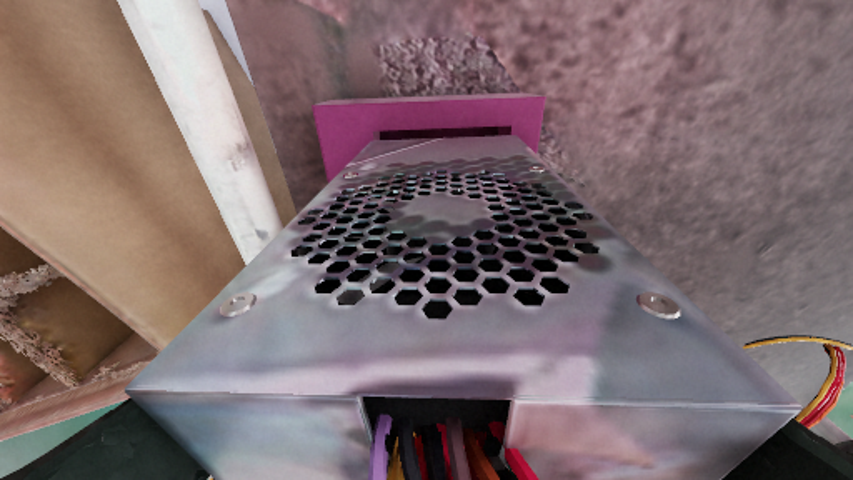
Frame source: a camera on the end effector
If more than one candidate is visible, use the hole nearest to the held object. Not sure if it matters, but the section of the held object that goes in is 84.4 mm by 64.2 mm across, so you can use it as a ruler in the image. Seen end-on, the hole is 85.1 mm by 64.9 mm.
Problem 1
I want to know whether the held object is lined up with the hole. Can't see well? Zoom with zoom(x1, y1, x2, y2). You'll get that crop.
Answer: zoom(210, 20, 670, 480)
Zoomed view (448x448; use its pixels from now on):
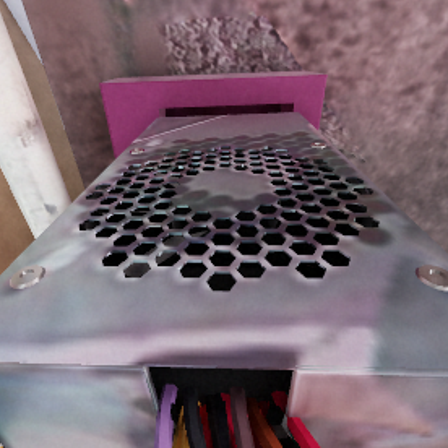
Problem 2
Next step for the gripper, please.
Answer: Tilt the held object's back end 4.7° right, pivoting on its leading end. Move the held object 0.8 mm right and 2.5 mm closer to the camera. Then guide it straight in.
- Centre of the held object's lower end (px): [227, 166]
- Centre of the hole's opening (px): [226, 156]
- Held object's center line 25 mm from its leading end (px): [227, 182]
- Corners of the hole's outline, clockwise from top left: [157, 108], [294, 102], [284, 196], [169, 201]
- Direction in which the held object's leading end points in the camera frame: [0.05, -0.52, 0.85]
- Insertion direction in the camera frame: [-0.03, -0.50, 0.86]
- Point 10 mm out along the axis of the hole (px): [227, 161]
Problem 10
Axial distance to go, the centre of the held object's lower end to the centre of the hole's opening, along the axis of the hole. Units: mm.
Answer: Can't tell exactly from this far: probably 0 to 20 mm. A closer look would settle it.
